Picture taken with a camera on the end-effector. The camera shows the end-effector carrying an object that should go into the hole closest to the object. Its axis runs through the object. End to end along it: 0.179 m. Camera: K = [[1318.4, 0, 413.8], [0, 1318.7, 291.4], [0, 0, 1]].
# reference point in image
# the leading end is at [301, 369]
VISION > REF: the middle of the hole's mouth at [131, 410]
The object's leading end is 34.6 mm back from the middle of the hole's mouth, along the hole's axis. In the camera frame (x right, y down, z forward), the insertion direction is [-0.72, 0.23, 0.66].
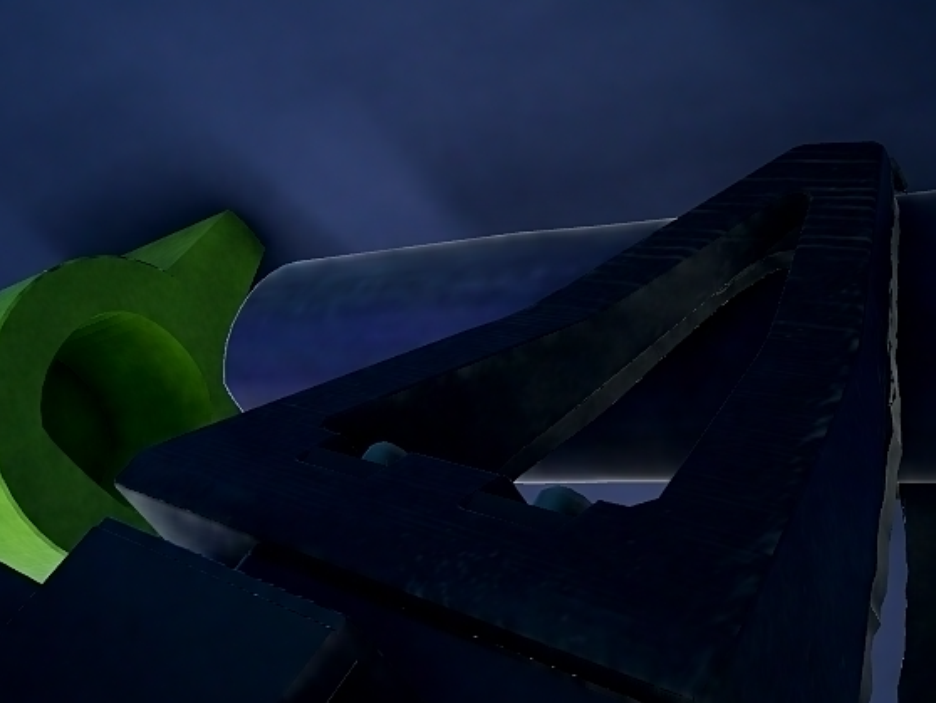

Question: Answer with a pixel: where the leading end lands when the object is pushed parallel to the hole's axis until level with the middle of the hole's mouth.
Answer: [170, 406]
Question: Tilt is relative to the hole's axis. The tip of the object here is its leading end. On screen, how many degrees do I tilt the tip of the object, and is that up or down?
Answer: 9°, down
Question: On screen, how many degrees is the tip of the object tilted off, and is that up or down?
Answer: 9°, up
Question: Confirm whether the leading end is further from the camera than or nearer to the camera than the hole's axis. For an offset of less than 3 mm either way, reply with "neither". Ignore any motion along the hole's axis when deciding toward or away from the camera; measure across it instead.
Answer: Further
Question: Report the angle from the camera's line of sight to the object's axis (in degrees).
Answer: 44°
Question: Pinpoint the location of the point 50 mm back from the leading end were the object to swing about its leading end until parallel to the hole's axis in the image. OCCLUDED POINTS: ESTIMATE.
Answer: [550, 298]
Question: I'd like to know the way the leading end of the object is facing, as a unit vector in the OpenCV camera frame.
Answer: [-0.75, 0.07, 0.65]
